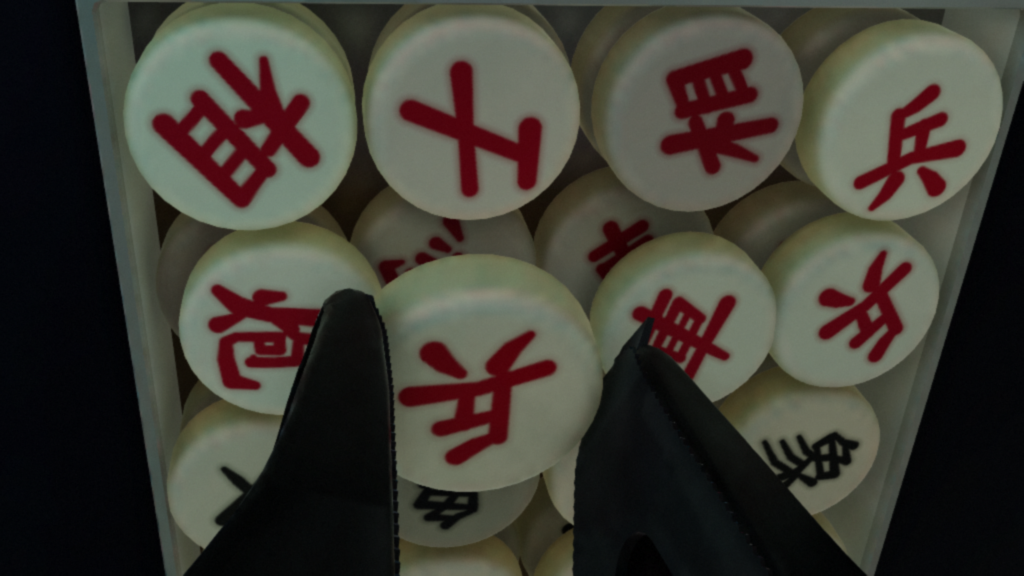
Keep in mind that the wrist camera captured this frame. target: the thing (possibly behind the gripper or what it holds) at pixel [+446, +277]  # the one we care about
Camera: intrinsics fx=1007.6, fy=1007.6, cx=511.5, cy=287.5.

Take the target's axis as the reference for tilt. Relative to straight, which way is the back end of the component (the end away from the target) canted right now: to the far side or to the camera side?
Far side

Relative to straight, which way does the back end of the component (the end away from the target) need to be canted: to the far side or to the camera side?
Camera side

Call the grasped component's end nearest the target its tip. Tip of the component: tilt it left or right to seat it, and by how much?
Left by 3°

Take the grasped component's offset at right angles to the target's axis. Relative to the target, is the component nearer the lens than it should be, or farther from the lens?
Nearer

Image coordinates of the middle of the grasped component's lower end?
(470, 351)

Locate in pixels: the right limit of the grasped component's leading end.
(588, 325)

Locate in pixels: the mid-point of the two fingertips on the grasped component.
(488, 359)

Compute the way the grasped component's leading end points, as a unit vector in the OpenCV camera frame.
[-0.12, -0.54, 0.83]

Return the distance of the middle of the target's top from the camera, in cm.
14.2 cm

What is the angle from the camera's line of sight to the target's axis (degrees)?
29

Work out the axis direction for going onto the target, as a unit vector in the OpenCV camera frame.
[-0.17, -0.48, 0.86]

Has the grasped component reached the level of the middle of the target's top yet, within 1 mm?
No

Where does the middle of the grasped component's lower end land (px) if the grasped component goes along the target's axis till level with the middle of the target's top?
(437, 225)

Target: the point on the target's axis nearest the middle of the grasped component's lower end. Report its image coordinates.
(479, 411)

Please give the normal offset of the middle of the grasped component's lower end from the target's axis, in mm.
8.2
